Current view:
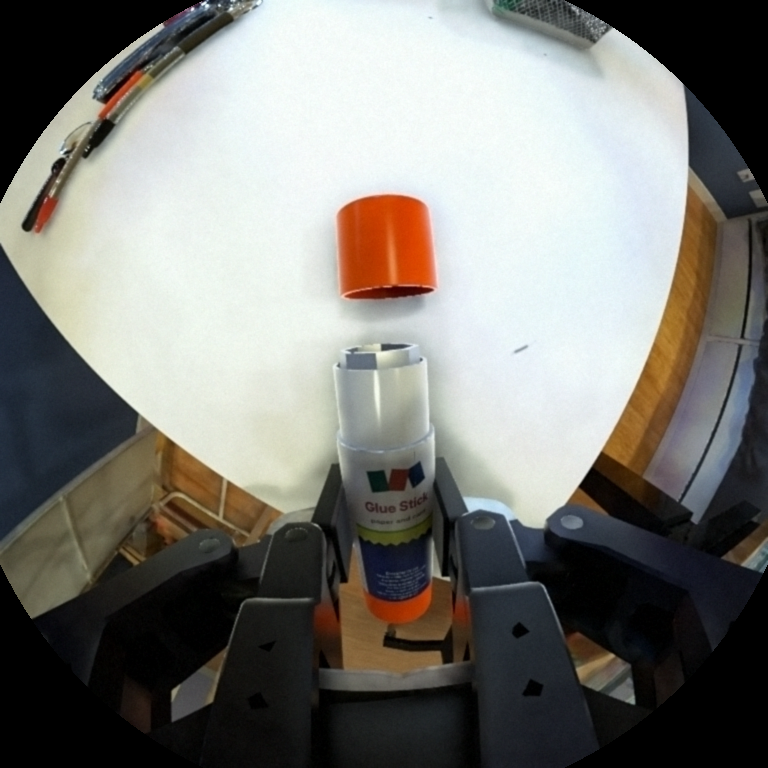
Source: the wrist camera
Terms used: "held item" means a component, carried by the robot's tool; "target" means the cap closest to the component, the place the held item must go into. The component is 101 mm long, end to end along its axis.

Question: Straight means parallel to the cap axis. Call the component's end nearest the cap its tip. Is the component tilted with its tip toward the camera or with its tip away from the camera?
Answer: It's tilted 3° with its tip toward the camera.

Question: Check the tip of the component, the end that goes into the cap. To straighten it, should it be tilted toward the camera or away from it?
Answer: Away from it

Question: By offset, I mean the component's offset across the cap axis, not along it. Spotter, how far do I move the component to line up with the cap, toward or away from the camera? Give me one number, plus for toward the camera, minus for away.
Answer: -6.8 mm

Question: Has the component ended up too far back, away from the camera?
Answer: No

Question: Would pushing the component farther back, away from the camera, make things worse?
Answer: No

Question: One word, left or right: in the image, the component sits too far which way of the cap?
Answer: left
